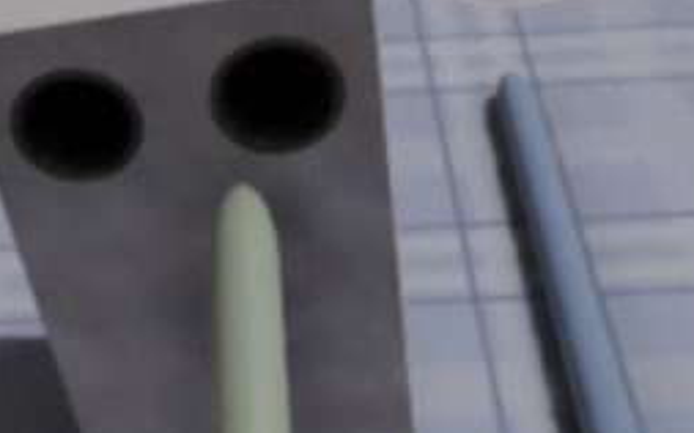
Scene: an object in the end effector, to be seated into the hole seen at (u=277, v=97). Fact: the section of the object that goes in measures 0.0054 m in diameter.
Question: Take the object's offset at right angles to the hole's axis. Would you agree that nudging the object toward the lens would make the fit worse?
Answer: No

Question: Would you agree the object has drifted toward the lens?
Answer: No

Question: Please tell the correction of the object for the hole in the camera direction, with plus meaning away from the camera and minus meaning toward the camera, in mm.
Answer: -7.0 mm

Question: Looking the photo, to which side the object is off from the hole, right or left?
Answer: Left

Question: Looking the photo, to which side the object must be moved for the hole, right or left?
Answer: Right

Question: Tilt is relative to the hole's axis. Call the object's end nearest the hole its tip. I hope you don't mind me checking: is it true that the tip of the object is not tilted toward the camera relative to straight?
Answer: No
